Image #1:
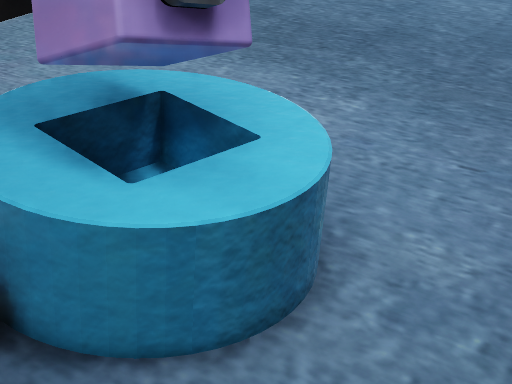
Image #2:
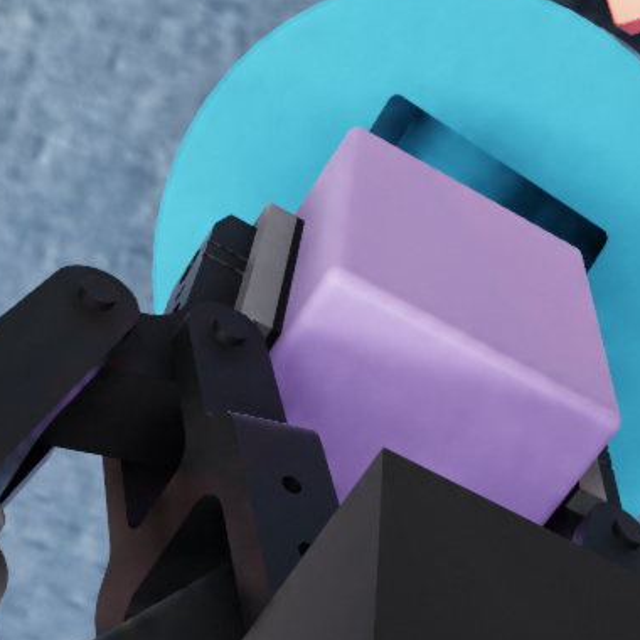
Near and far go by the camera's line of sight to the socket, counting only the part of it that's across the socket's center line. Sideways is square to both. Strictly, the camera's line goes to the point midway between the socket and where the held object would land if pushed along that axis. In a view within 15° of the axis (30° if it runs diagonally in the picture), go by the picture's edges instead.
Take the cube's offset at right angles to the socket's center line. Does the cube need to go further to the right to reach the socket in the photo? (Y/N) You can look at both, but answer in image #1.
Y
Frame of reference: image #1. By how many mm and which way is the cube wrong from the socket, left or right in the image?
1.2 mm left
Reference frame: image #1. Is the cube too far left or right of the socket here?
left
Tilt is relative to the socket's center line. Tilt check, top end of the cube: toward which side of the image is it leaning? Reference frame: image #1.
Left
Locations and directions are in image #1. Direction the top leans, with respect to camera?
Away from the camera.
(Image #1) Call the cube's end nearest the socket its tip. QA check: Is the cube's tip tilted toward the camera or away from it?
The tip is tilted 26° toward the camera.
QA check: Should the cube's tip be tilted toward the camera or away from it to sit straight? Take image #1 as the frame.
The tip should be tilted 26° away from the camera.
